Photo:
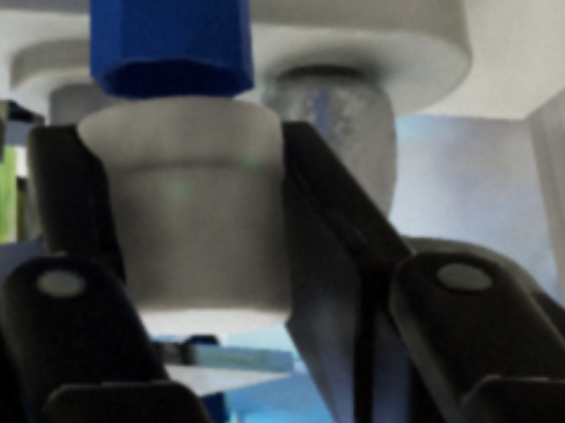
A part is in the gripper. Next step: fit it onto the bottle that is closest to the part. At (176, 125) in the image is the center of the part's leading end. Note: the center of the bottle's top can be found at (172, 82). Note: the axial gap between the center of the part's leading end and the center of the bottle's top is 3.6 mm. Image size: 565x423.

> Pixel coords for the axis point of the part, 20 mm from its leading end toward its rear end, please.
(196, 295)
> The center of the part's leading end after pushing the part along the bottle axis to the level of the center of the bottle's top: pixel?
(175, 97)
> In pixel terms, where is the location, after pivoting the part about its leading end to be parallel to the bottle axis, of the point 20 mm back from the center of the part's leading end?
(183, 295)
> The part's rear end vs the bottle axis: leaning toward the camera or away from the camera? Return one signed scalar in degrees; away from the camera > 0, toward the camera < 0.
1
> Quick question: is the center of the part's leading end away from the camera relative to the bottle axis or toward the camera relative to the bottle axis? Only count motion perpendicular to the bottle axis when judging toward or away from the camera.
Away
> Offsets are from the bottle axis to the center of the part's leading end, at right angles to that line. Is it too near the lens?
No
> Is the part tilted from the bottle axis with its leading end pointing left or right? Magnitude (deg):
Left, 4 degrees
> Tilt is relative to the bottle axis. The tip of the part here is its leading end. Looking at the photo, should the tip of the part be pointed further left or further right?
It should be pointed further right.
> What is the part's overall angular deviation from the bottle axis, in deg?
4 degrees
